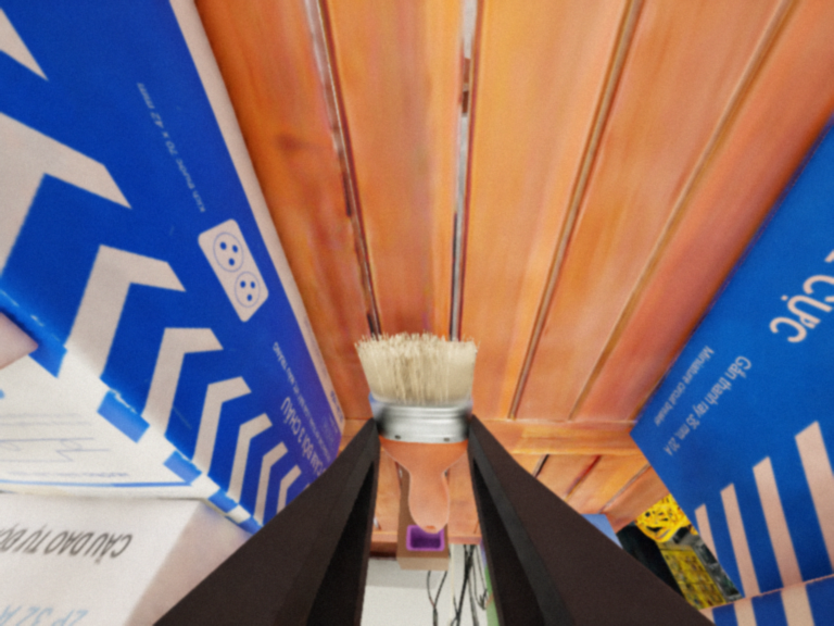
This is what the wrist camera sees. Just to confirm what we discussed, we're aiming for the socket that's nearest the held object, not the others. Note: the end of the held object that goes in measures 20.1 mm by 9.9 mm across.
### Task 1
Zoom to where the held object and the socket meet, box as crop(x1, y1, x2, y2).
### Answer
crop(360, 460, 470, 570)
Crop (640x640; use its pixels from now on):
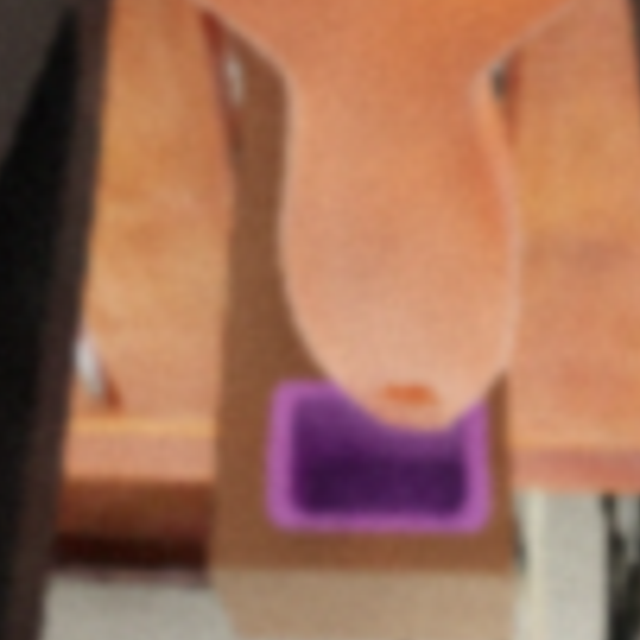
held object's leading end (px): (415, 390)
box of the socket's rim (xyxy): [287, 395, 468, 517]
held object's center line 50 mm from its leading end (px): (399, 211)
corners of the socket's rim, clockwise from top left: (292, 395), (464, 398), (468, 517), (287, 513)
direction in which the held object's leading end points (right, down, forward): [0.06, 0.81, 0.58]
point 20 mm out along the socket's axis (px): (370, 401)

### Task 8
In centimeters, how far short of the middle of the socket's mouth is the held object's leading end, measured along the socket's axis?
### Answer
Hard to tell from nearly end-on: roughly 0.20 to 2.70 cm. A look from the side would help.
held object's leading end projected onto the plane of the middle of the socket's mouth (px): (420, 451)
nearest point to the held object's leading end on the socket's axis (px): (368, 393)
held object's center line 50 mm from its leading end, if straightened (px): (399, 214)

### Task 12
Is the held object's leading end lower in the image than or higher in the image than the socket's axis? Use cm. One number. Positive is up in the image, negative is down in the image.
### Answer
0.02
